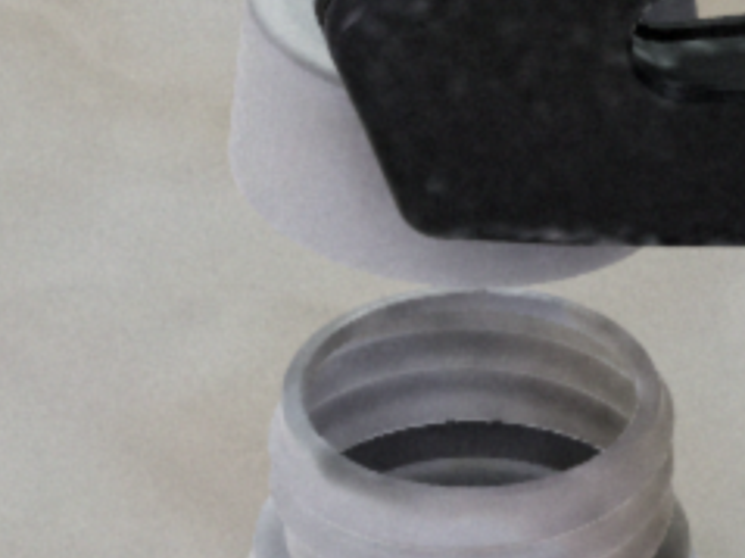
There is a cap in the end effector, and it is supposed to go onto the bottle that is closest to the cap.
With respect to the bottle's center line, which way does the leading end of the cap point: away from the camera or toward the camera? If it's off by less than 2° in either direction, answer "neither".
neither
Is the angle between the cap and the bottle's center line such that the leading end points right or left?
Left
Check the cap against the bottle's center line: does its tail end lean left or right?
Right
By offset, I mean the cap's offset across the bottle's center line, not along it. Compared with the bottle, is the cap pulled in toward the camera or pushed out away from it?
Pushed out
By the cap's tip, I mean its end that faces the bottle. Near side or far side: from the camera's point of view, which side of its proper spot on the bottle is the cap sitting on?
Far side
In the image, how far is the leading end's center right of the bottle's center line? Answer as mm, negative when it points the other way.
-0.6
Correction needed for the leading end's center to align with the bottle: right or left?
Right
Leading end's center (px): [459, 165]
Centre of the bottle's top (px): [472, 385]
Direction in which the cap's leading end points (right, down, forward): [-0.04, 0.82, 0.56]
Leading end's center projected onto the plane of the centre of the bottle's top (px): [460, 361]
